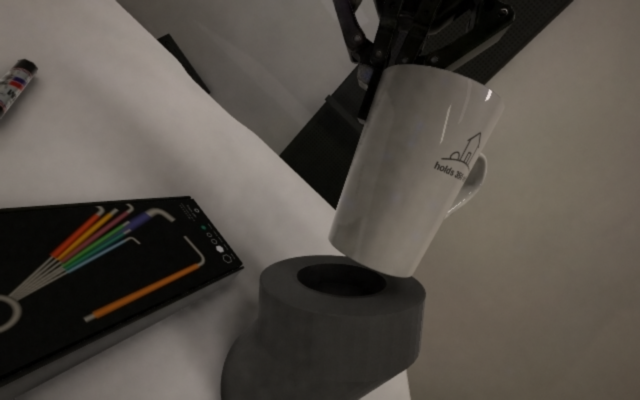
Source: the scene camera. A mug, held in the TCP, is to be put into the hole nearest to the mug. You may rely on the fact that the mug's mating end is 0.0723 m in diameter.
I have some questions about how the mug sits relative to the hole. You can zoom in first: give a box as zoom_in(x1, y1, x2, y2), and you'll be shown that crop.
zoom_in(160, 20, 510, 370)
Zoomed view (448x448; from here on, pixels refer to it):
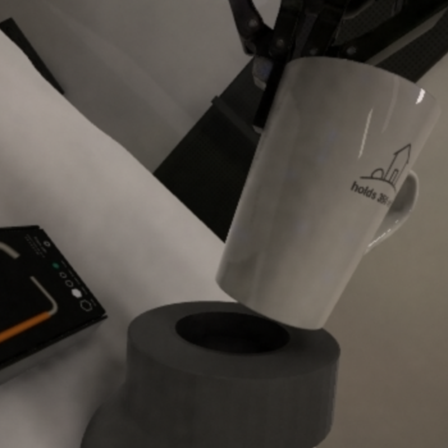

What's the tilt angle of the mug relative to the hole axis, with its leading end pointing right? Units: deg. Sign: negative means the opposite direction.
-18

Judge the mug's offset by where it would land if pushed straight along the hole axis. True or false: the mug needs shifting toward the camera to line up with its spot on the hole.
False

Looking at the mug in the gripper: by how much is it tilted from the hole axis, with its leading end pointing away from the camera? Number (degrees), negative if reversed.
+3

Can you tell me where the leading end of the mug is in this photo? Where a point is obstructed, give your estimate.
(267, 298)

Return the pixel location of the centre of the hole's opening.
(231, 329)

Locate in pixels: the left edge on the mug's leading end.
(214, 275)

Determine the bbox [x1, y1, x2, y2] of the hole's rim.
[174, 311, 289, 353]

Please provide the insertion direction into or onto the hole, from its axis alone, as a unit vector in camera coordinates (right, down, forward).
[-0.06, 0.99, 0.08]

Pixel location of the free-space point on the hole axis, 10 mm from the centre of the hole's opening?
(232, 314)

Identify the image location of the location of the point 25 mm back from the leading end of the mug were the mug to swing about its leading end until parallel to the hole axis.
(271, 257)

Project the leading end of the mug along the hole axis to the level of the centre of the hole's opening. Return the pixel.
(264, 337)
